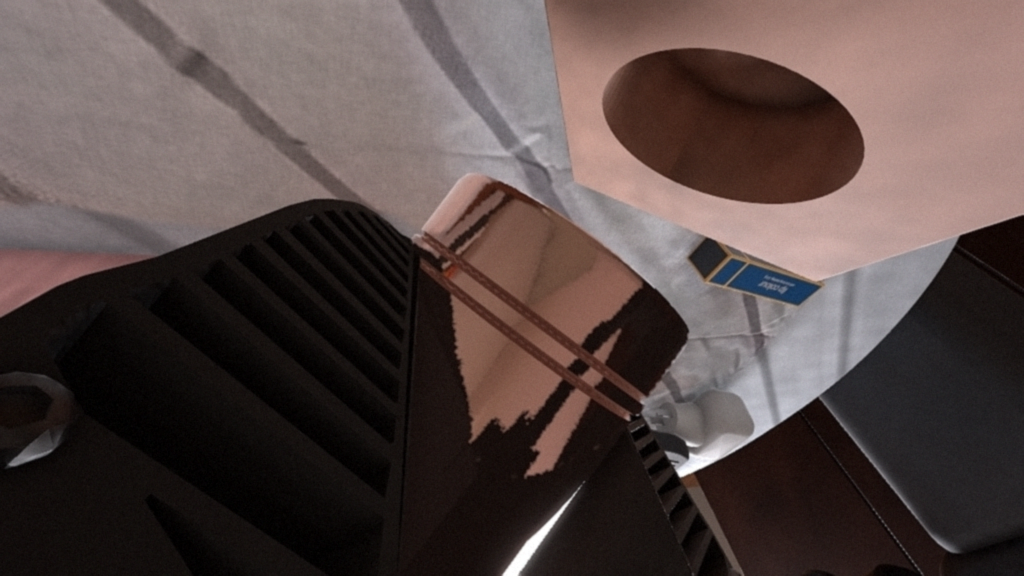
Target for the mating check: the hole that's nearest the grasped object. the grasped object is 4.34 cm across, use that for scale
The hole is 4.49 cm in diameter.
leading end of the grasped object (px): (571, 257)
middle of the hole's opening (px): (713, 141)
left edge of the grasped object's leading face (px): (470, 186)
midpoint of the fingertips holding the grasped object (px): (459, 322)
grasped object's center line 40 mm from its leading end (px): (422, 459)
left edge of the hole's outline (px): (602, 97)
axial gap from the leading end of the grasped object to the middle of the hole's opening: 3.3 cm
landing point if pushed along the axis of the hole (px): (663, 80)
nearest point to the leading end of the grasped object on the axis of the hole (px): (633, 298)

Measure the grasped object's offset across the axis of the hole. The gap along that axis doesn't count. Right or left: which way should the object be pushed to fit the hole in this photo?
It should be pushed to the right.

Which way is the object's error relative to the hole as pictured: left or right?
Left

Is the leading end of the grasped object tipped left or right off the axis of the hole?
right

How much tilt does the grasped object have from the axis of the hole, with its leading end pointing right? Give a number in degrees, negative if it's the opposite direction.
9

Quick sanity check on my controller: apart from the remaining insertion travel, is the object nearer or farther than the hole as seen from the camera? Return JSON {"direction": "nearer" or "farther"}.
{"direction": "nearer"}

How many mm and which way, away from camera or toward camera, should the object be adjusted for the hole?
11 mm away from the camera.
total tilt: 9°
